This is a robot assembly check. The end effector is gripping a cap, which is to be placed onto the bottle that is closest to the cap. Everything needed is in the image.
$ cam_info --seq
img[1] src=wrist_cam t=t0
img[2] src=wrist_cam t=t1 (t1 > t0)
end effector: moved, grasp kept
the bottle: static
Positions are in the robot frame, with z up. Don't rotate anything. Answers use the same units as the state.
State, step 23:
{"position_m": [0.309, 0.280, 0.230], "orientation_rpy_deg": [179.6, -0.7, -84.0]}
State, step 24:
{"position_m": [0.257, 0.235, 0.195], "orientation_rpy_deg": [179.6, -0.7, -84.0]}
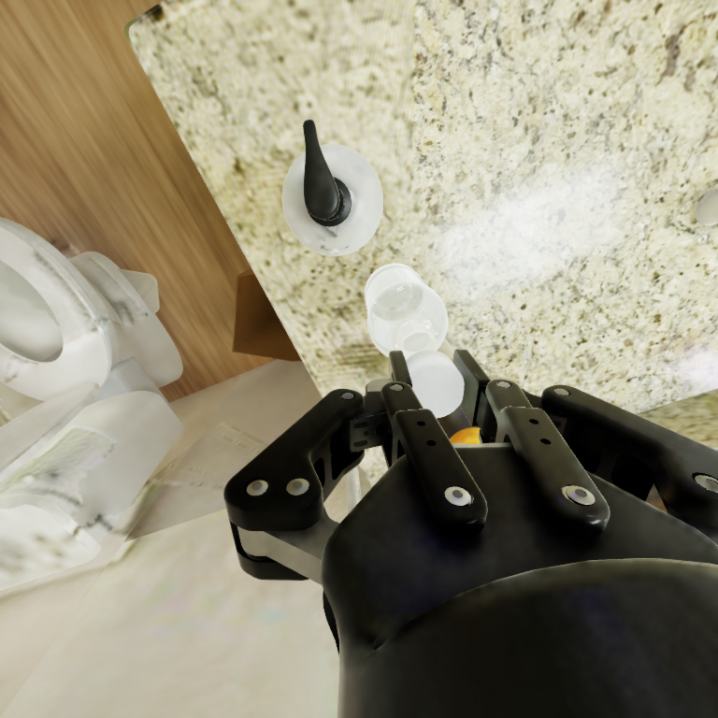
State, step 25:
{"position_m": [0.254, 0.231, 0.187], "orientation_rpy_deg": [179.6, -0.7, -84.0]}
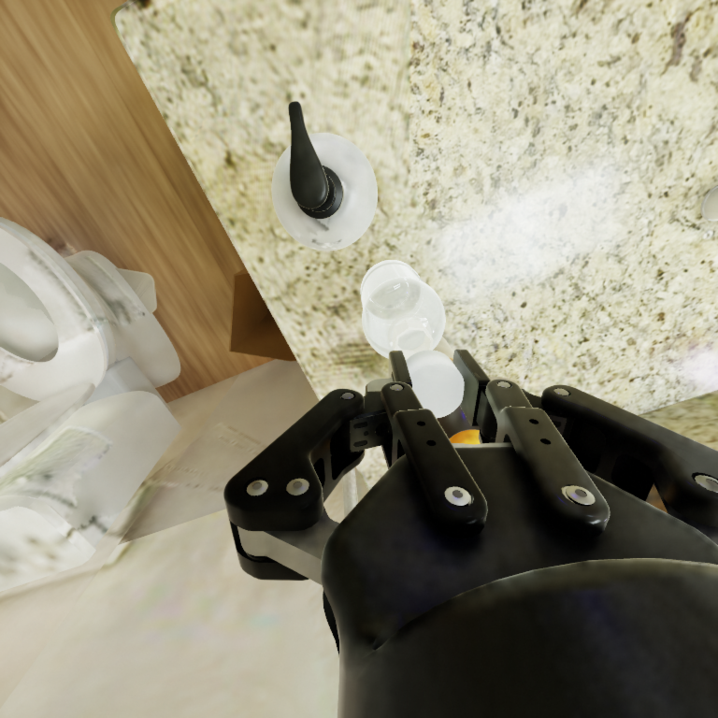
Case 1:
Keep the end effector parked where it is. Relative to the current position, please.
[0.000, 0.000, 0.000]

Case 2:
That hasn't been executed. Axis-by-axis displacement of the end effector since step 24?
[-0.003, -0.004, -0.008]
